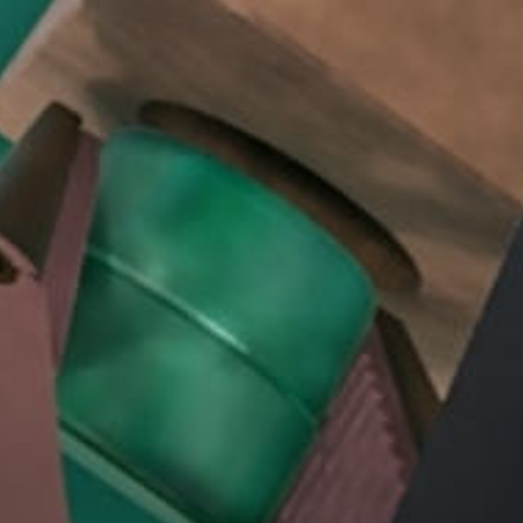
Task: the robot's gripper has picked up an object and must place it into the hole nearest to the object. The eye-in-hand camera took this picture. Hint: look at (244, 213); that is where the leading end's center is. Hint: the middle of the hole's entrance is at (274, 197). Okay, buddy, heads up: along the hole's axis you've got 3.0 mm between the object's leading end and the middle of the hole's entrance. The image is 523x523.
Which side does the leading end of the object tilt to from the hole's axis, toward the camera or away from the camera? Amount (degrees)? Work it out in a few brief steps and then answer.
If it were straight, the object would be seen about 77° from end-on
It's seen about 78° from end-on
Its rear end leans 78 - 77 = 1° away from the camera, so its leading end points toward the camera
Answer: toward, 1°
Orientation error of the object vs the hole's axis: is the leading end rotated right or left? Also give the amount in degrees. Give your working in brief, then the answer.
Leading end at (244, 213)
20 mm back along its center line: (136, 400)
If it were straight, that would be at (137, 401)
The difference has a component of 1.7 px left
At about 10.76 px/mm, that's 1.7 / 10.76 = 0.2 mm
Its rear end leans asin(0.2 / 20) = 1° that way, so its leading end points right
Answer: right, 1°
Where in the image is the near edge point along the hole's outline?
(297, 159)
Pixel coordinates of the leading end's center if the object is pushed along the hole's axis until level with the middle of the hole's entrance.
(259, 187)
